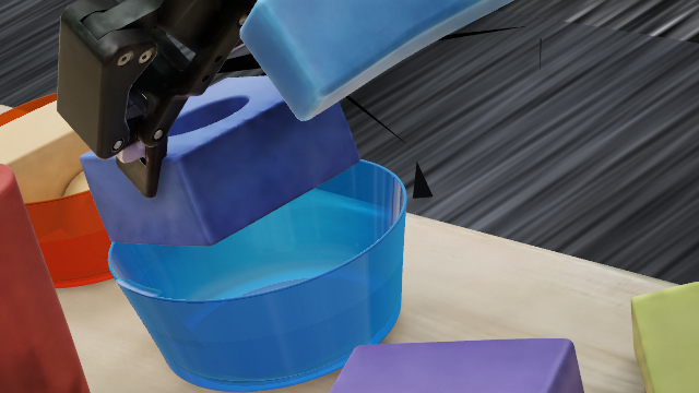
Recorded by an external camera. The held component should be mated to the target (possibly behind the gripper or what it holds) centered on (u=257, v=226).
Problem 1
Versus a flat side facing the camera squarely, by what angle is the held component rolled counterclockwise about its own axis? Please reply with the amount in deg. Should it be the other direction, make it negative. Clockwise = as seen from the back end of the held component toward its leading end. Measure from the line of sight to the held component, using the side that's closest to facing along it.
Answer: 28.1
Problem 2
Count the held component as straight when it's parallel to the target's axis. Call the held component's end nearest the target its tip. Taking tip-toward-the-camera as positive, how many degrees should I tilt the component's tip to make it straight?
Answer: -10.6 degrees
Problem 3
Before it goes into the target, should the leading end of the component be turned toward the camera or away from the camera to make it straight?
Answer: away
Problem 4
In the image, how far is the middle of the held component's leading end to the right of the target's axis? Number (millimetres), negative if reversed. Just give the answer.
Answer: -6.0
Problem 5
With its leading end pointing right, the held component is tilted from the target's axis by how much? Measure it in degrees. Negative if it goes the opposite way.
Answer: 6.6
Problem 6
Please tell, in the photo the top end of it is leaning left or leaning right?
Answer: left
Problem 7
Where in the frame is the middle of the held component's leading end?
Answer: (235, 203)
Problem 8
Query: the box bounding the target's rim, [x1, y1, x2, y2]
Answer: [113, 157, 402, 301]
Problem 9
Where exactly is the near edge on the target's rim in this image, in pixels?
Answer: (275, 291)
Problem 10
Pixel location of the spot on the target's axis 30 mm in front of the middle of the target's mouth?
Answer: (239, 157)
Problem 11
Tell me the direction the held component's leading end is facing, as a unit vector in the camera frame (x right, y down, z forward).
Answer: [0.35, 0.90, 0.26]
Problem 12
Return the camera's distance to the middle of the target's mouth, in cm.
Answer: 102.3 cm
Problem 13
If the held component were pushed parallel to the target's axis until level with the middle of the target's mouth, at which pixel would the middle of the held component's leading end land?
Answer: (242, 229)
